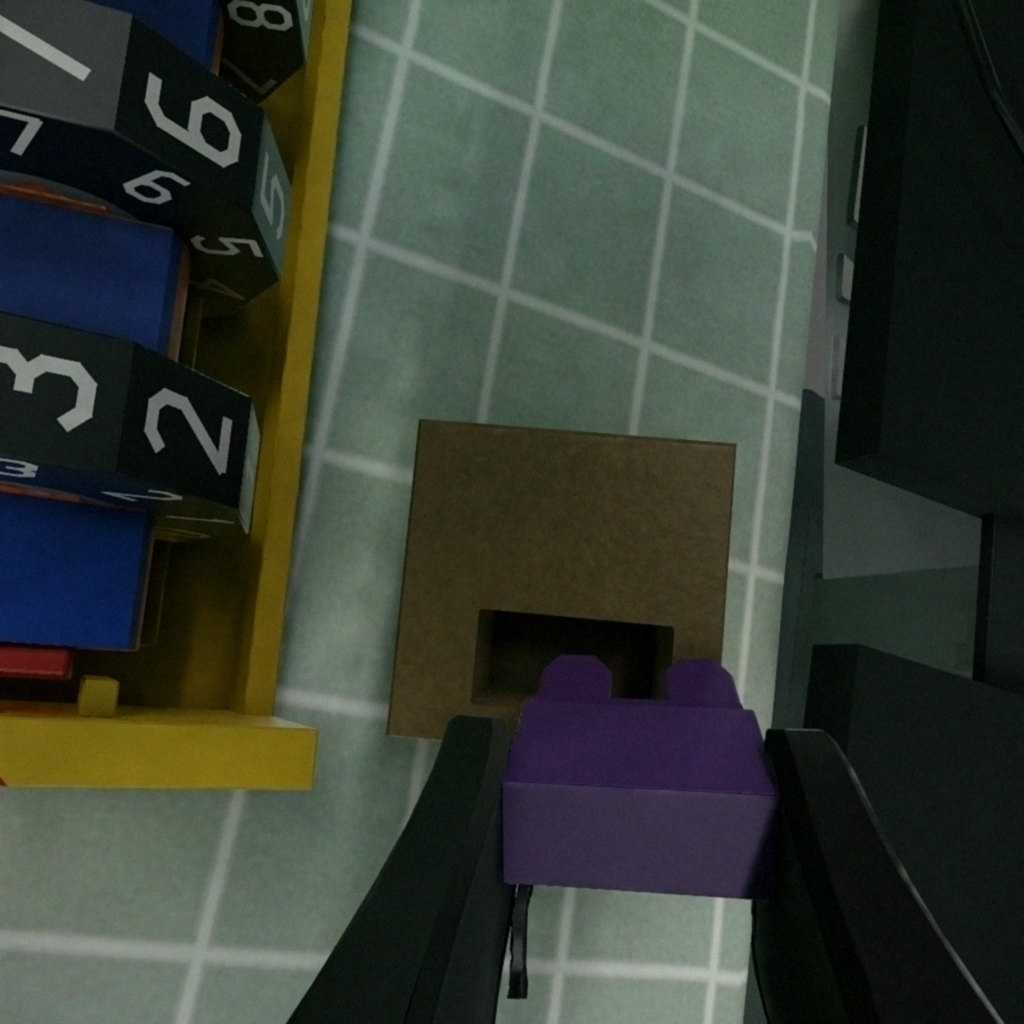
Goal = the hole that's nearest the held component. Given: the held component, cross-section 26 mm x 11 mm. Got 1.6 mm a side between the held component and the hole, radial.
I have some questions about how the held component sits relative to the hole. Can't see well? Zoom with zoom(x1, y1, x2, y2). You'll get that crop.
zoom(400, 450, 920, 970)
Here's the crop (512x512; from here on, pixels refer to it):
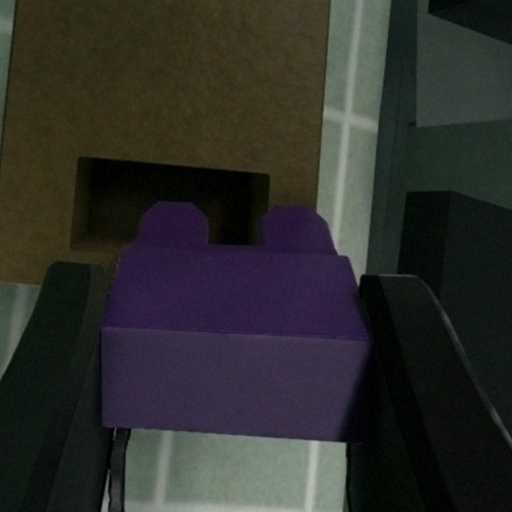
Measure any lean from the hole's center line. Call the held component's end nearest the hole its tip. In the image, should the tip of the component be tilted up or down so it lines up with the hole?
down
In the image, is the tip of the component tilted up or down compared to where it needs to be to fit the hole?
up
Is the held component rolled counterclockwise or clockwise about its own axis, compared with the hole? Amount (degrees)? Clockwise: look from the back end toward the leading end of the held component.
Counterclockwise, 4°
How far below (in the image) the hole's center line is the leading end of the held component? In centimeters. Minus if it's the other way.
0.02
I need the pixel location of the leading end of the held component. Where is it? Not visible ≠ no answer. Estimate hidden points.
(233, 215)
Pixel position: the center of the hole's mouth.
(169, 212)
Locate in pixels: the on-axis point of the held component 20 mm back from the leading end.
(233, 270)
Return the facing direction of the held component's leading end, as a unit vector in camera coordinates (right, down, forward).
[0.13, -0.18, 0.98]
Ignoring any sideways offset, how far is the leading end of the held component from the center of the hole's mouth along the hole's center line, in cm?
Unclear from nearly end-on: roughly 0.00 to 1.20 cm. A look from the side would settle it.
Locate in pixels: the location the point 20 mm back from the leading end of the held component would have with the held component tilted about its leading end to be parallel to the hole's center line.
(244, 225)
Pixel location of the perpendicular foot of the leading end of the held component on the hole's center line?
(169, 213)
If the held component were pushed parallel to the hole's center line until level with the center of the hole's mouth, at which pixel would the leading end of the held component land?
(231, 213)
